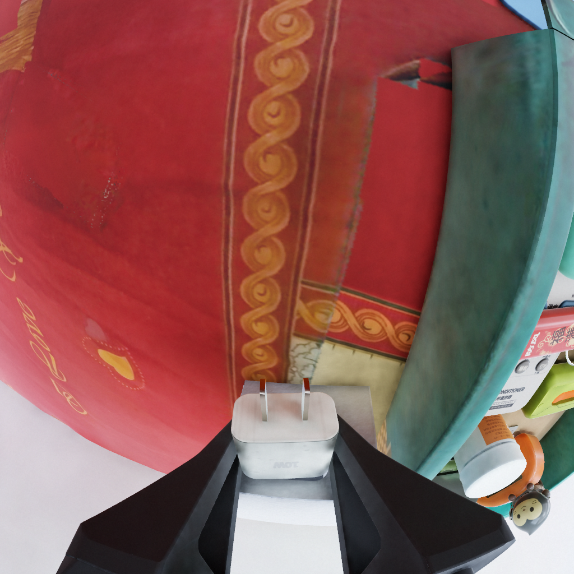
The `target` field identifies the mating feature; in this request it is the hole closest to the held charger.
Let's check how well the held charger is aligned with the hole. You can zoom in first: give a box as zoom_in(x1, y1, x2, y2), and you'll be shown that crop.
zoom_in(200, 340, 360, 500)
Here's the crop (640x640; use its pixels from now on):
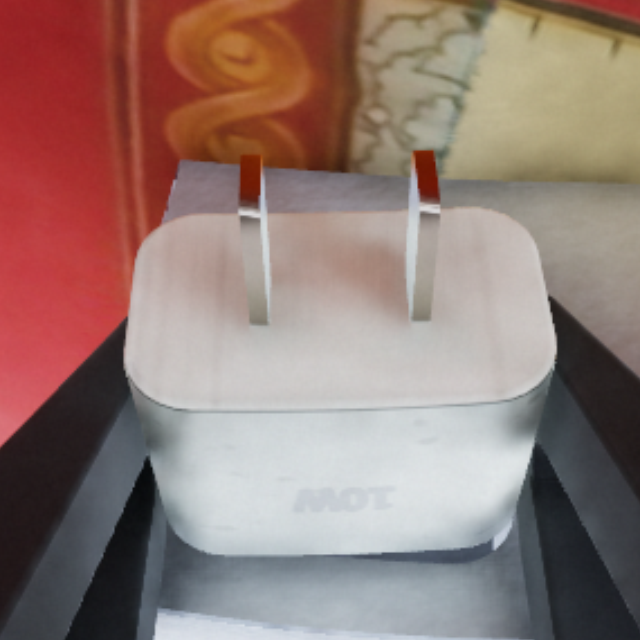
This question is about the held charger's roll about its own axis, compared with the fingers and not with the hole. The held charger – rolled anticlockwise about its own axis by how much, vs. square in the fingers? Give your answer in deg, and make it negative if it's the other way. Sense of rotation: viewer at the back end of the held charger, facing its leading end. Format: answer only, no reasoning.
1
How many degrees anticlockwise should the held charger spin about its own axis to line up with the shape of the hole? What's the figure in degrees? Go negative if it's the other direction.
-8
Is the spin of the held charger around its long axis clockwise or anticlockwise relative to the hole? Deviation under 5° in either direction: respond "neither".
Anticlockwise
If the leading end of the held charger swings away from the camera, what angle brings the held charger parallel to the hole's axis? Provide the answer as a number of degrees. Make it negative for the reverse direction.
1
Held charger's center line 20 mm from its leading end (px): [339, 368]
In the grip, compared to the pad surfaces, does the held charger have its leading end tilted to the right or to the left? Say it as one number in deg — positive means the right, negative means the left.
1
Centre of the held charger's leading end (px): [339, 469]
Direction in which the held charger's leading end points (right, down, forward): [0.00, 0.88, 0.47]
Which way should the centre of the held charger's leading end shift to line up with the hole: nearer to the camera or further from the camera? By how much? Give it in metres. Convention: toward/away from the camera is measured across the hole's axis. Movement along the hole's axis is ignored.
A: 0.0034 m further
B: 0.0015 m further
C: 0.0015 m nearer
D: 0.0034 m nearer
B
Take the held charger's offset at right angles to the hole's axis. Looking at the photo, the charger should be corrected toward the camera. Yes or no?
No
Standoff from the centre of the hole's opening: 0.0020 m
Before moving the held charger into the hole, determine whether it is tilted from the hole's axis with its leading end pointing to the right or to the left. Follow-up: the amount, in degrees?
1° left
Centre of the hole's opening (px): [342, 464]
